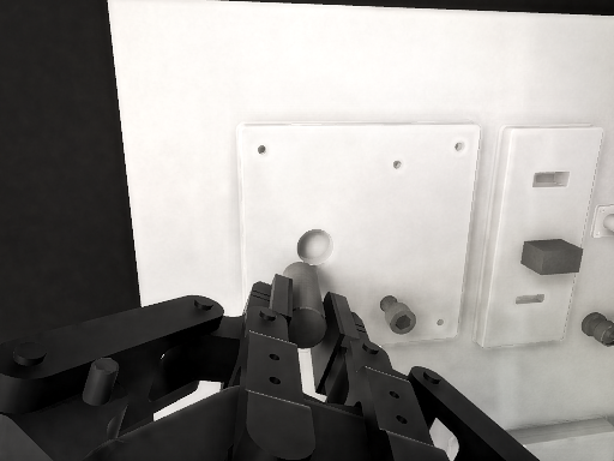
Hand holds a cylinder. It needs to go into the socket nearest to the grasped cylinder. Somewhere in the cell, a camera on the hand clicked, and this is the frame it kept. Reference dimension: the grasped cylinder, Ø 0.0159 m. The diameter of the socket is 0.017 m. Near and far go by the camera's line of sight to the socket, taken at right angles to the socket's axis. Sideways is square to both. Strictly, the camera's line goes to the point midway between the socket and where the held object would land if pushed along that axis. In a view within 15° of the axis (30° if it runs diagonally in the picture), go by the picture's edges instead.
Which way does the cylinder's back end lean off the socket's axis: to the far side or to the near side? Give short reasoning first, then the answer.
Leading end at (299, 278)
30 mm back along its center line: (302, 305)
If it were straight, that would be at (313, 308)
The difference has a component of 7.4 px to the near side
At about 2.3 px/mm, that's 7.4 / 2.3 = 3.2 mm
Its back end leans asin(3.2 / 30) = 6° that way, so its leading end points to the far side
=> Near side
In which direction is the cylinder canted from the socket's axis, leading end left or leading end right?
Right
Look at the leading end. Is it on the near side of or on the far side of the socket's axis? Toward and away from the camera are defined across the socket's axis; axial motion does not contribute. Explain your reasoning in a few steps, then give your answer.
Leading end at (299, 278), socket at (315, 247)
Gap along the axis ≈ 9.6 mm
Pushed straight in, it lands at (296, 270)
Its miss has a component of 11.4 px to the far side
Scale that way ≈ 1.98 px/mm
Offset = 11.4 / 1.98 = 5.8 mm
=> Far side
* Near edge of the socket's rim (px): (307, 231)
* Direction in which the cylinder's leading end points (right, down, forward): [-0.04, -0.25, 0.97]
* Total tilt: 9 degrees
